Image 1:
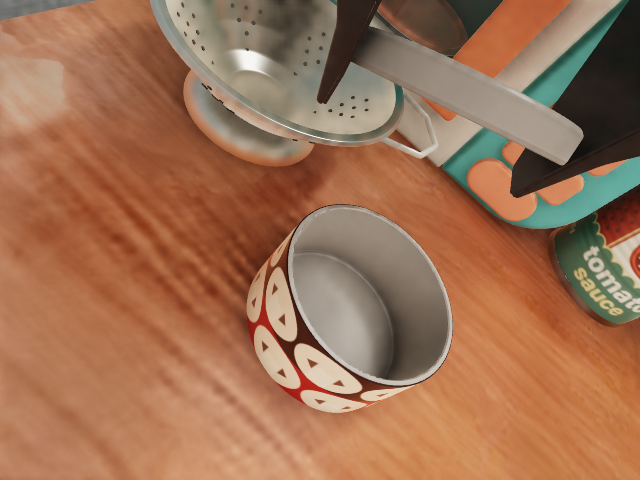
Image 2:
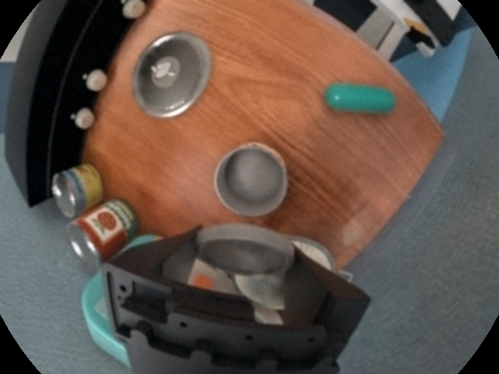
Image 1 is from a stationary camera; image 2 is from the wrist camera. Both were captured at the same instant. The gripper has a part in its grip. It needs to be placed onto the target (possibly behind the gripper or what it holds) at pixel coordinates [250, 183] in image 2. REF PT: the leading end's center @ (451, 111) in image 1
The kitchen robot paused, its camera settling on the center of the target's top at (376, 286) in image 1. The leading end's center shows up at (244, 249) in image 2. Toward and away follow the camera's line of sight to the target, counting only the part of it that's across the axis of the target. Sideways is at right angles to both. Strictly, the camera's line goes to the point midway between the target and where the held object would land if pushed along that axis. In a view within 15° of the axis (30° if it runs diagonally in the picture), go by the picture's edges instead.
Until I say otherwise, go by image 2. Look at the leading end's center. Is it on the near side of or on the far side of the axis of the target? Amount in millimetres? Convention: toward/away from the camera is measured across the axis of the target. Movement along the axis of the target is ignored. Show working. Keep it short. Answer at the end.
Image 2: leading end at (244, 249), target at (250, 183)
Image 1: leading end at (451, 111), target at (376, 286)
Let g be the gap along the axis, d the offset away from image 2's camera, and s the offset to the right in image 2
s ≈ 11.9 mm
In image 2 it looks 42.5 mm out along the axis: 0.31 g + 0.94 d - 0.11 s = 42.5
In image 1 it looks 47.1 mm out along the axis: 0.72 g + 0.59 d - 0.36 s = 47.1
Solving: g = 45.5 mm, d = 31.6 mm
So: far side, 31.6 mm
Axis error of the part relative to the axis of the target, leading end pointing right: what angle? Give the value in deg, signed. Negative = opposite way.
-8
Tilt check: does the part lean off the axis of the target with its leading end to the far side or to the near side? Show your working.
If it were straight, the part would be seen about 37° from end-on
It's seen about 65° from end-on
Its tail end leans 65 - 37 = 28° to the far side, so its leading end points to the near side
So: near side
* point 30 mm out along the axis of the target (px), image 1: (440, 237)
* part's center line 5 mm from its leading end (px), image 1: (460, 94)
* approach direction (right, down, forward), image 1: [-0.49, 0.51, 0.71]
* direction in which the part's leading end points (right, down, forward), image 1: [-0.41, 0.84, 0.35]
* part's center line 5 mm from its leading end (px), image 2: (243, 255)
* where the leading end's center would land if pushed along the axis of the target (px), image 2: (252, 219)
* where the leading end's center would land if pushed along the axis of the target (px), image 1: (362, 201)
